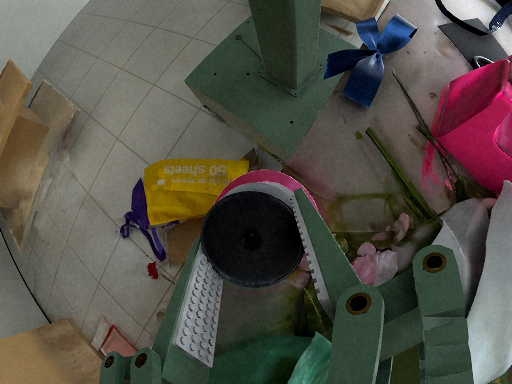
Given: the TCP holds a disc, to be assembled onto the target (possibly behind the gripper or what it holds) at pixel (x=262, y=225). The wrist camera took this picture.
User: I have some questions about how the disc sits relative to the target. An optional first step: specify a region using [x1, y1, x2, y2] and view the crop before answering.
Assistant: [180, 110, 400, 330]
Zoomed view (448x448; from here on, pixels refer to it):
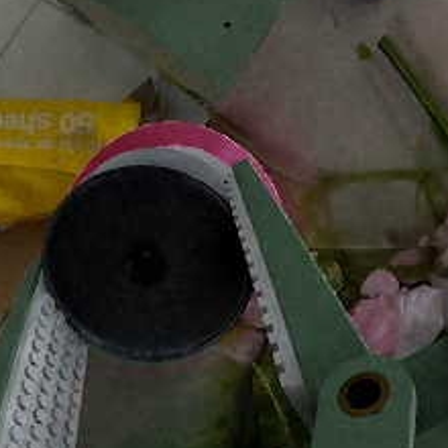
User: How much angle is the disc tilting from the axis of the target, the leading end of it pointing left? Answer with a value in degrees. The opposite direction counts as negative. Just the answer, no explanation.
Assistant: 2
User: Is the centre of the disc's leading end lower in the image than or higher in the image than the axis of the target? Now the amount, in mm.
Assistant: 0 mm
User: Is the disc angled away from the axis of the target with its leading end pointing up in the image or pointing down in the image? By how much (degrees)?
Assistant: up, 19°
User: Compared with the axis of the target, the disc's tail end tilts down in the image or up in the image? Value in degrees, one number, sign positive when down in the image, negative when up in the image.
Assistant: 19
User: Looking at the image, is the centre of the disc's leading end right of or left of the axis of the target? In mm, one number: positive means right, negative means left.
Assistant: 1
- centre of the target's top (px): [167, 236]
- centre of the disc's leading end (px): [156, 238]
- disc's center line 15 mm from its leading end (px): [149, 258]
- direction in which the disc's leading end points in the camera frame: [0.11, -0.20, 0.97]
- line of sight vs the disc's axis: 21°
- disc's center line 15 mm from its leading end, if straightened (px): [146, 239]
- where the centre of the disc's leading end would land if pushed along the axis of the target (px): [170, 236]
